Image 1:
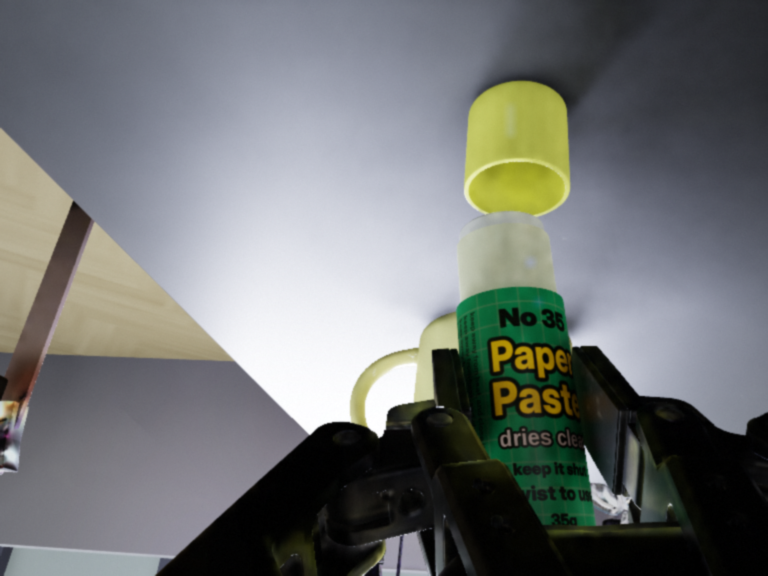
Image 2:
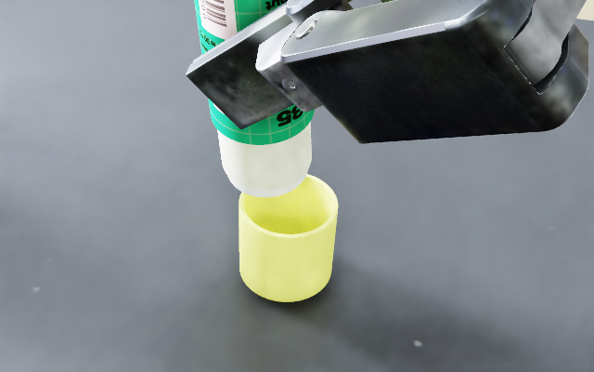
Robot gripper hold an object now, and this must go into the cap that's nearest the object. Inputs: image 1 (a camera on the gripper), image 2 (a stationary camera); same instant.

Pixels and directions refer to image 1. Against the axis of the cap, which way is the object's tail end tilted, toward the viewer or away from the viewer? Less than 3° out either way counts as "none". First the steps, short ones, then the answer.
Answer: Leading end at (500, 230)
50 mm back along its center line: (518, 396)
If it were straight, that would be at (497, 393)
The difference has a component of 3.6 px away from the viewer
At about 1.11 px/mm, that's 3.6 / 1.11 = 3.2 mm
Its tail end leans asin(3.2 / 50) = 4° that way, so its leading end points toward the viewer
Answer: Away

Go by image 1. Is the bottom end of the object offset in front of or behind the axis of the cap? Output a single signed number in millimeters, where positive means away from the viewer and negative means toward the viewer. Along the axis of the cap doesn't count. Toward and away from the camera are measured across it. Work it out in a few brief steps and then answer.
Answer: Image 1: leading end at (500, 230), cap at (516, 191)
Image 2: leading end at (267, 168), cap at (288, 202)
Let g be the gap along the axis, d the offset away from image 1's camera, and s the offset to the right in image 1
s ≈ -4.3 mm
In image 1 it looks 11.5 mm out along the axis: 0.81 g + 0.58 d + 0.01 s = 11.5
In image 2 it looks -6.8 mm across the axis (right is positive): -0.99 d - 0.11 s = -6.8
Solving: g = 9.0 mm, d = 7.3 mm
Answer: 7.3

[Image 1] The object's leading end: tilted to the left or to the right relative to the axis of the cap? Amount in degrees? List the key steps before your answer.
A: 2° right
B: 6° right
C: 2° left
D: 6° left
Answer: Leading end at (500, 230)
50 mm back along its center line: (518, 396)
If it were straight, that would be at (497, 393)
The difference has a component of 21.2 px to the right
At about 3.87 px/mm, that's 21.2 / 3.87 = 5.5 mm
Its tail end leans asin(5.5 / 50) = 6° that way, so its leading end points to the left
Answer: D
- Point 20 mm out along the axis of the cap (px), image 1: (515, 250)
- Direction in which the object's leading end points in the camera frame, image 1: [-0.02, -0.92, 0.40]
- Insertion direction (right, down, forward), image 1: [0.10, -0.89, 0.44]
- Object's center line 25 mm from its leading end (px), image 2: (262, 107)
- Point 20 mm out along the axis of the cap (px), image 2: (290, 152)
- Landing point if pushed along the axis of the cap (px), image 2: (267, 191)
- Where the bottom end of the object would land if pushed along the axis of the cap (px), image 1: (501, 205)

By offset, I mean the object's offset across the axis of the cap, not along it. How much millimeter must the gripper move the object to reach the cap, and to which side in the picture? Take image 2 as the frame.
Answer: 6.7 mm to the right

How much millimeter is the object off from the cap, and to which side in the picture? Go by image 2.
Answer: 6.7 mm to the left
